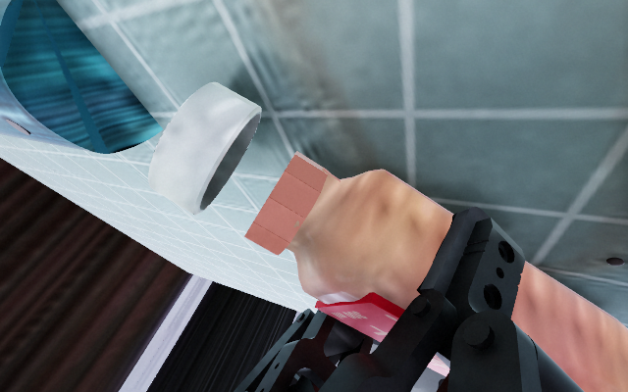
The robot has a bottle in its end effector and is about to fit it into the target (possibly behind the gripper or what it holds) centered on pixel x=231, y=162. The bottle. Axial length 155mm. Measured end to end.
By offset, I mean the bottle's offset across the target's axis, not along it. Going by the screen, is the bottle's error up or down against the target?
The error is down on the screen.

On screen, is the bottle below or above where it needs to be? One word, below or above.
below

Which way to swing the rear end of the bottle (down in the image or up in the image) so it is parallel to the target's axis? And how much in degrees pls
Up, 0.5°

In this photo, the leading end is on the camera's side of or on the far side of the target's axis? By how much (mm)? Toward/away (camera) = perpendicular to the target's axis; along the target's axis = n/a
Can't tell exactly from this view: probably between 1.0 mm to the camera's side and 10.0 mm to the far side. I'd look again from closer, or from another side.
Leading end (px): x=270, y=193
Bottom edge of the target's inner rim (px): x=202, y=210
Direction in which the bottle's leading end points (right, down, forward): [-0.84, -0.51, -0.15]
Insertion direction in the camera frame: [-0.85, -0.50, -0.17]
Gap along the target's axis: 16.6 mm
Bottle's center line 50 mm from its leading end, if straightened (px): x=381, y=257
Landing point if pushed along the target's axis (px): x=228, y=169
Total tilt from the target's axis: 1.4°
